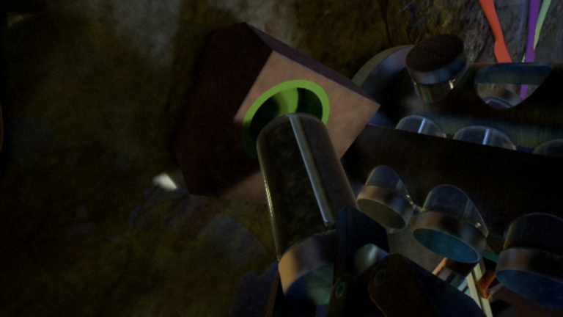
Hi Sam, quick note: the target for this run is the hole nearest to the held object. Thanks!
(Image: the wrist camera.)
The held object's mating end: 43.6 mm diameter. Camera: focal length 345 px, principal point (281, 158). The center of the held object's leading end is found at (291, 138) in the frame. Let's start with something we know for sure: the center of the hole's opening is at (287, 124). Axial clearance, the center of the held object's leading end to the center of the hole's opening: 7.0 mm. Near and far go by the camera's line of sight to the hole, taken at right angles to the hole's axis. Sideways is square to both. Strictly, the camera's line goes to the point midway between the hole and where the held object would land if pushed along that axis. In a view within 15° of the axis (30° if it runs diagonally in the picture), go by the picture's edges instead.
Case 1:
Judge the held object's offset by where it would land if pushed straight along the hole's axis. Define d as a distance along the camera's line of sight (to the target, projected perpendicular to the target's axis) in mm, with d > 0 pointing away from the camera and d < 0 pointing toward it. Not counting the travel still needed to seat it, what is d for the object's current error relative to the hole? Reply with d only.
5.0

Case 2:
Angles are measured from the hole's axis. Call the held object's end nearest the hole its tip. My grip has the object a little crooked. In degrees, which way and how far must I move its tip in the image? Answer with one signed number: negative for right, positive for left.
15°
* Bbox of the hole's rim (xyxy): [248, 87, 322, 156]
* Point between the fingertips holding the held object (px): (329, 248)
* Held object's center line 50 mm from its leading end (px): (311, 205)
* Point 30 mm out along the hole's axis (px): (310, 154)
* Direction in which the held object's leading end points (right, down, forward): [-0.18, -0.72, 0.67]
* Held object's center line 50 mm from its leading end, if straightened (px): (335, 195)
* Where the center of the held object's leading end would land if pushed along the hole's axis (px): (286, 132)
